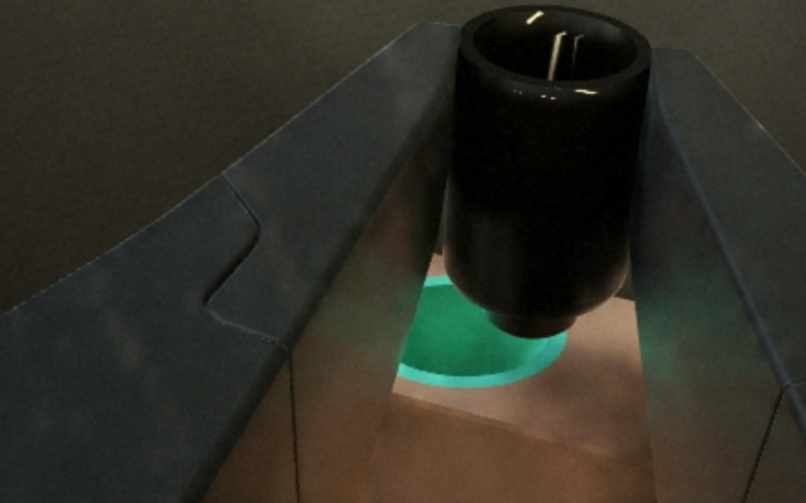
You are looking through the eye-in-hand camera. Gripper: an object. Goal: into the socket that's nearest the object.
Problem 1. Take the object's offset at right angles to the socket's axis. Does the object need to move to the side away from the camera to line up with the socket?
Yes
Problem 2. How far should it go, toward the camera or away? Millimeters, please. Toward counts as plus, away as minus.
-7.4 mm
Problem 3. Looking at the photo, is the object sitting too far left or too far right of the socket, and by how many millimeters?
Too far right, 6.9 mm
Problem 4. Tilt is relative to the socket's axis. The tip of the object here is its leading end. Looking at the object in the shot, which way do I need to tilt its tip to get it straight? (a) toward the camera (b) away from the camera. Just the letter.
a
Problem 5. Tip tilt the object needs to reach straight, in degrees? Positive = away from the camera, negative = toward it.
-6°
